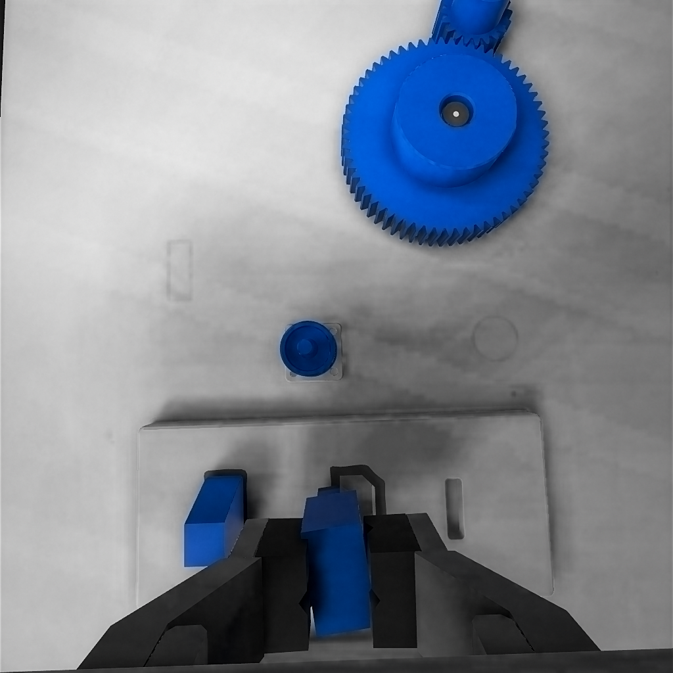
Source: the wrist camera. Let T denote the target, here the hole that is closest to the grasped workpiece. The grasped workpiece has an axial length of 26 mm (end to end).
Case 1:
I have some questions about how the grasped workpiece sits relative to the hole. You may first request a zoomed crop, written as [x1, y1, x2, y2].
[210, 430, 390, 610]
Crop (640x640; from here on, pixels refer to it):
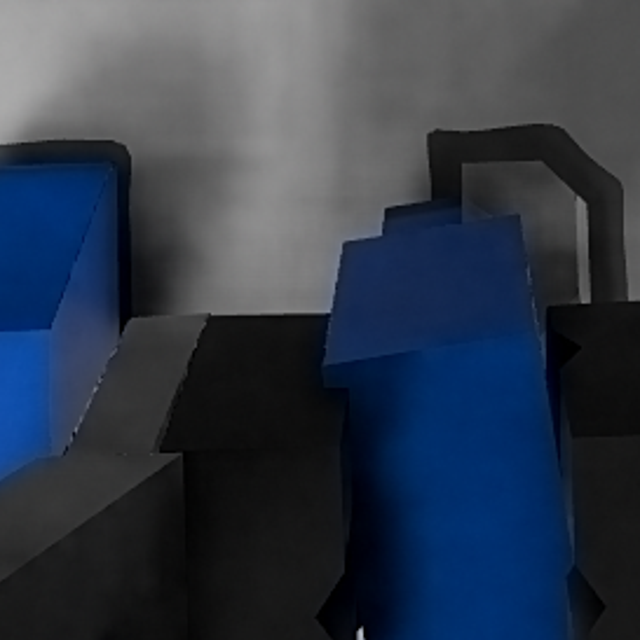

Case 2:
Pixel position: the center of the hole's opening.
(527, 281)

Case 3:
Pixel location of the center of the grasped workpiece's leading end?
(453, 306)

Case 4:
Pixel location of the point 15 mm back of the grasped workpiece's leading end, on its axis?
(456, 419)

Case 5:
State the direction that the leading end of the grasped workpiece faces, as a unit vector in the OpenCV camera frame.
[-0.01, 0.01, 1.00]

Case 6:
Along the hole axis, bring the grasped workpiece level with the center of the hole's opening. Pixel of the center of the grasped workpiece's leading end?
(453, 289)

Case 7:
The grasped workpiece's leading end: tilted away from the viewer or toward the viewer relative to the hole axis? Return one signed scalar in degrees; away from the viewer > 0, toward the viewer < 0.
-4

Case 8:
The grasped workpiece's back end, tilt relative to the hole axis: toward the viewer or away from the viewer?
away
